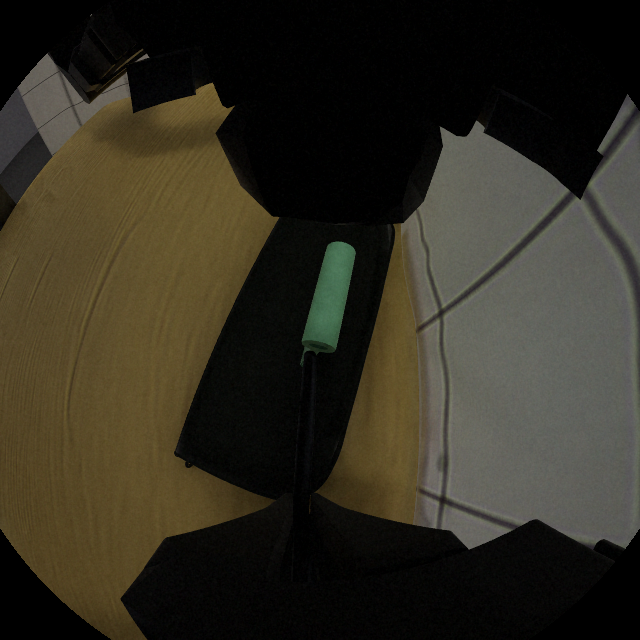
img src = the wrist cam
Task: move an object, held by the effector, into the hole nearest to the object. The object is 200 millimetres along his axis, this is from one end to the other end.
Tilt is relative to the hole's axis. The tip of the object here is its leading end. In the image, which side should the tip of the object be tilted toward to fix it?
Right

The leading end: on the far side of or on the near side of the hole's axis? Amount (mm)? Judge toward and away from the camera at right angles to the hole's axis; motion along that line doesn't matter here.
2.2 mm to the near side

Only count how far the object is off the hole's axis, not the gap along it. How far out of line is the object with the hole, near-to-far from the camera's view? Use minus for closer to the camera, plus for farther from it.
-2.2 mm

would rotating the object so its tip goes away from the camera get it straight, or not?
yes

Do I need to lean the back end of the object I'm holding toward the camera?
Yes.

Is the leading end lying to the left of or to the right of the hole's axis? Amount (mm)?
2.6 mm left

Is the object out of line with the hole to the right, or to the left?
left
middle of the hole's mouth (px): (318, 346)
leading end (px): (310, 350)
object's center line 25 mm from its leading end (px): (305, 416)
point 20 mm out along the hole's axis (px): (306, 397)
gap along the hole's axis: 2.8 mm
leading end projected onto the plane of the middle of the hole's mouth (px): (312, 343)
